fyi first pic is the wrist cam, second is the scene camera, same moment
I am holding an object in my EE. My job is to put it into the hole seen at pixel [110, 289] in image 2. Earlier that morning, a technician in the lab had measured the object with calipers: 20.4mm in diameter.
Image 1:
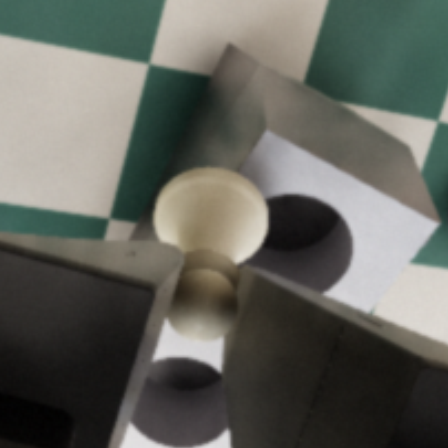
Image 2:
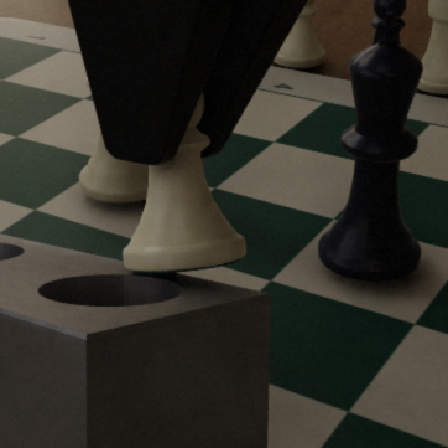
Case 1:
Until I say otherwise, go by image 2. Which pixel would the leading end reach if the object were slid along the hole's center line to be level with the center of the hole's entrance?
(185, 274)

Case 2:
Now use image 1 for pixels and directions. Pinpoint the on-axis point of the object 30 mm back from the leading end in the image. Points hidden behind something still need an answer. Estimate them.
(200, 319)

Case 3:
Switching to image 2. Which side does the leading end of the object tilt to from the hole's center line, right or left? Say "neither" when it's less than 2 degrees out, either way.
right

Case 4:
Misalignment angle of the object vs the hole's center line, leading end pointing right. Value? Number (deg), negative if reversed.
+6.5

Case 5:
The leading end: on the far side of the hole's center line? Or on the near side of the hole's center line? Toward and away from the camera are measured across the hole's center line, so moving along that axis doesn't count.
far side

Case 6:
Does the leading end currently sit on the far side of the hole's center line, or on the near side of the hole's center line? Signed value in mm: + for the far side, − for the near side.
+12

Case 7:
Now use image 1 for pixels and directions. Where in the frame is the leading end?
(211, 212)

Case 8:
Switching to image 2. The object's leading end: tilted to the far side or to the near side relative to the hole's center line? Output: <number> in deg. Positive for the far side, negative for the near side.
-4.2

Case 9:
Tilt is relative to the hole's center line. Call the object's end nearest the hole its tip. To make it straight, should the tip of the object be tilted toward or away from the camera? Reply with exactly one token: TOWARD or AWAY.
AWAY

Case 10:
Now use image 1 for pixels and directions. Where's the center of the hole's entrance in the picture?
(291, 248)

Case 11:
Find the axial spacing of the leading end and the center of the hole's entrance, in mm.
2 mm

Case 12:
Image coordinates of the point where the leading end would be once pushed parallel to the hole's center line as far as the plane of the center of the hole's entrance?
(211, 208)

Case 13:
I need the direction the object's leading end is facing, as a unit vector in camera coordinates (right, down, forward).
[0.13, -0.51, 0.85]

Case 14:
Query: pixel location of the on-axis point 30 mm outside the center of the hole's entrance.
(301, 340)

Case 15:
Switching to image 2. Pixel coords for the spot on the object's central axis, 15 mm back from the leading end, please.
(176, 174)

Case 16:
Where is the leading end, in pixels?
(185, 264)

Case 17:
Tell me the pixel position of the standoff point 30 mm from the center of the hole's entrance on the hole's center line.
(110, 94)

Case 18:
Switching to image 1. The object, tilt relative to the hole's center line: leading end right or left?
right
